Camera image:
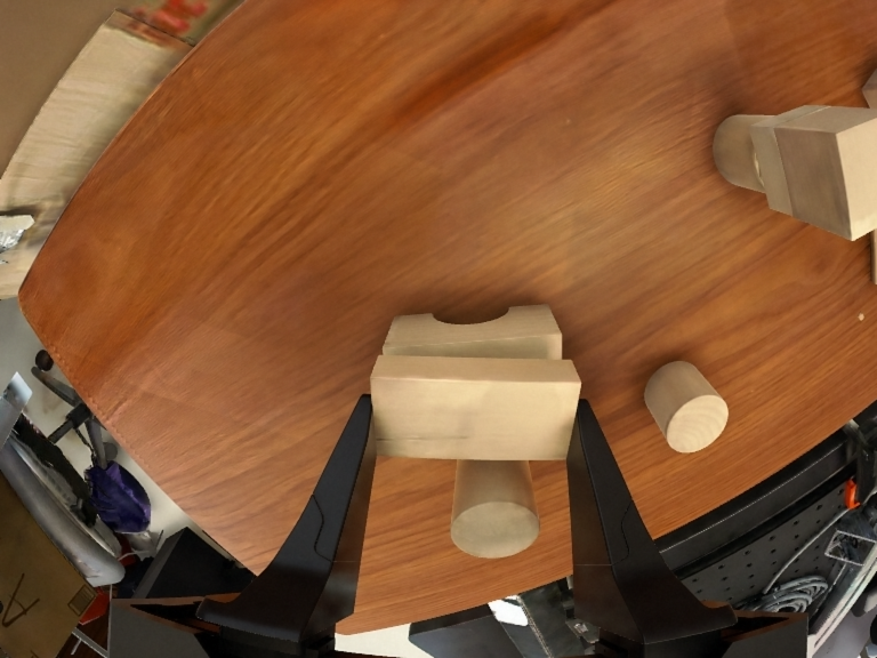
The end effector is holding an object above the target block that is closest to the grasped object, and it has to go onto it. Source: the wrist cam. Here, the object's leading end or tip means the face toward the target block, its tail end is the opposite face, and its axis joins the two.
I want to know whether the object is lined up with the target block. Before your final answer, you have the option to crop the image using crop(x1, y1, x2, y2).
crop(320, 140, 700, 520)
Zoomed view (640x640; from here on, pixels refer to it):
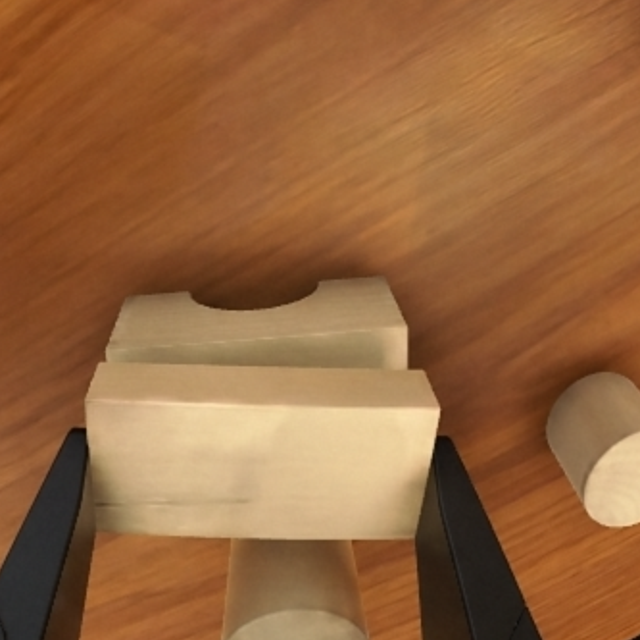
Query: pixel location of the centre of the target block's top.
(260, 403)
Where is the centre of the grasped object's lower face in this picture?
(259, 433)
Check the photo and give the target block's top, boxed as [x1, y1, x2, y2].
[102, 325, 408, 472]
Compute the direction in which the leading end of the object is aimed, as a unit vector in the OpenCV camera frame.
[0.05, -0.41, 0.91]
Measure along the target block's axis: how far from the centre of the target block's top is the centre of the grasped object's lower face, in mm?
12 mm
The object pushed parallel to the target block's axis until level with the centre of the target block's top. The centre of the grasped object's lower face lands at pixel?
(258, 401)
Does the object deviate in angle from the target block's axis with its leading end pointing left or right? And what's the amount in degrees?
0.5° left
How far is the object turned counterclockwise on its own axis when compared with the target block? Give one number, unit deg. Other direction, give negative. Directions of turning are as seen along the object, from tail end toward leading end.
-6.8
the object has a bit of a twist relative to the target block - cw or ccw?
cw
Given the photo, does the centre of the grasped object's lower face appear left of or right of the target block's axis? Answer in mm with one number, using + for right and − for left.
0
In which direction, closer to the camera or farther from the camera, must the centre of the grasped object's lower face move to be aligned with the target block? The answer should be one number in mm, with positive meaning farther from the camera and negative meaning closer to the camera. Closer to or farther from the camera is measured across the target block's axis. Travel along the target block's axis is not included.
1
